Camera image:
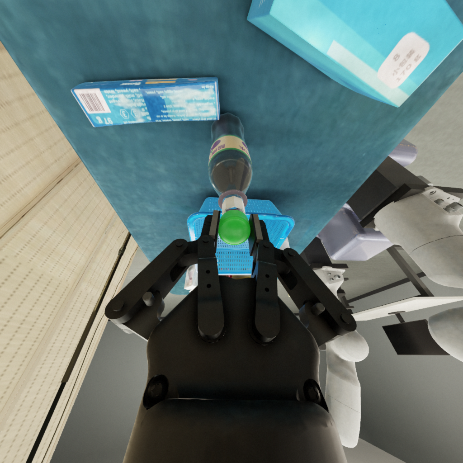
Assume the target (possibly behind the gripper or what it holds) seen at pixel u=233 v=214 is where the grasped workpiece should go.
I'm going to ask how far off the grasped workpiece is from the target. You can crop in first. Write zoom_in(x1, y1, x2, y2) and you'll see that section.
zoom_in(180, 180, 280, 280)
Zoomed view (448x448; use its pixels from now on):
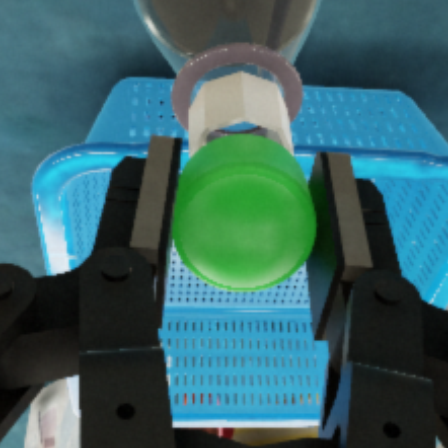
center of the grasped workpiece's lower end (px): (242, 196)
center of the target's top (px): (241, 155)
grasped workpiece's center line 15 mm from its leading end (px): (243, 224)
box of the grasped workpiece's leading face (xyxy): [176, 134, 307, 254]
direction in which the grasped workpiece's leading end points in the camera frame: [-0.01, -0.45, 0.90]
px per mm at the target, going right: 4.1
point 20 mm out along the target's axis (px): (246, 220)
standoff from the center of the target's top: 11.5 mm
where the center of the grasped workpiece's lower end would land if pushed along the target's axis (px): (239, 160)
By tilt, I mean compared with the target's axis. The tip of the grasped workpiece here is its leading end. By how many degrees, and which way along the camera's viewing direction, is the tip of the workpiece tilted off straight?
26° away from the camera
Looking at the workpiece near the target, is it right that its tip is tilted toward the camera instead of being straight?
No
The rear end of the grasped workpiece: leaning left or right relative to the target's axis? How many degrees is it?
0°
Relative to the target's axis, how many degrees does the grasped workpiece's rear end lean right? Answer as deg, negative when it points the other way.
0
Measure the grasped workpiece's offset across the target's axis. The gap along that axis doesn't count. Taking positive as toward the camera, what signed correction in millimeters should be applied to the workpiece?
+1.7 mm
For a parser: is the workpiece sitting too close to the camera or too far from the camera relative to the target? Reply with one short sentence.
It is too far from the camera.
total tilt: 26°
